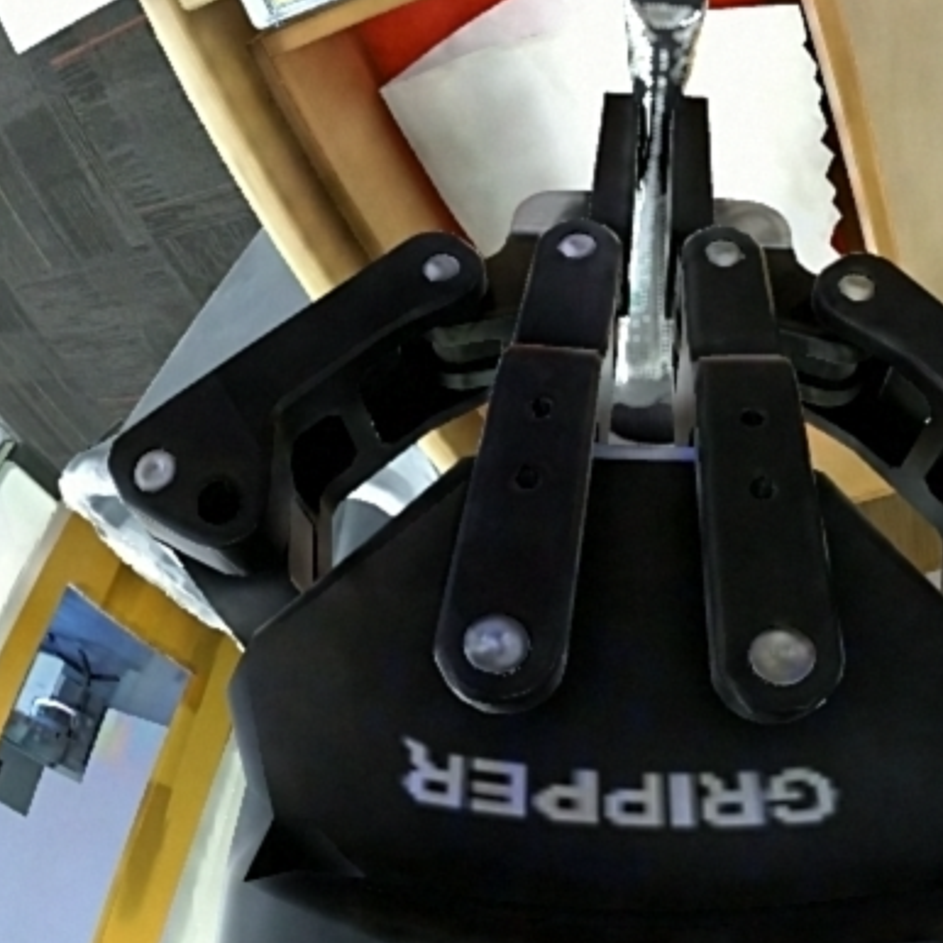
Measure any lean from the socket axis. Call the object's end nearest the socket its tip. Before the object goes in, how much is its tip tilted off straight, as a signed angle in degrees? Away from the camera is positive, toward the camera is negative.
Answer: +5°
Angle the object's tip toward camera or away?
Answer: toward
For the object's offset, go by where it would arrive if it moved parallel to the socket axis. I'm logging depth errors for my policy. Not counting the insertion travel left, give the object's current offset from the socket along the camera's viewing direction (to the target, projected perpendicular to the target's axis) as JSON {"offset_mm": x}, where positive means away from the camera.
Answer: {"offset_mm": -2.7}
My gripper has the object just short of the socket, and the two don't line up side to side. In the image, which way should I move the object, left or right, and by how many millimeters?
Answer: Right, 3.9 mm
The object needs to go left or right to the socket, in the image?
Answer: Right
